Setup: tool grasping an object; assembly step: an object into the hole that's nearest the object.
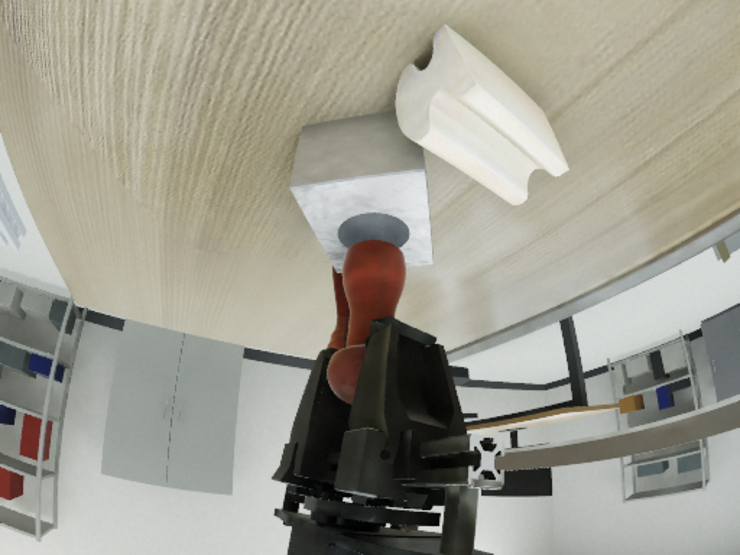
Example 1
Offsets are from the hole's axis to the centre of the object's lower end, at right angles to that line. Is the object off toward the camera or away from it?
away

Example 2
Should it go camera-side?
Yes.

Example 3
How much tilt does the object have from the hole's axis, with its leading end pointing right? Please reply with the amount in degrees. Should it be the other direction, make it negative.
2.2
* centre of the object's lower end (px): (374,257)
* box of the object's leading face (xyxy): [345, 238, 404, 273]
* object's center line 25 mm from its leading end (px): (372,314)
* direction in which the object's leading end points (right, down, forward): [0.04, -0.84, 0.54]
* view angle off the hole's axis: 55.0 degrees
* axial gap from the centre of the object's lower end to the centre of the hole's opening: 4.2 mm
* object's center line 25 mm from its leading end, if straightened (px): (375,317)
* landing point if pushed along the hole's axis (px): (374,248)
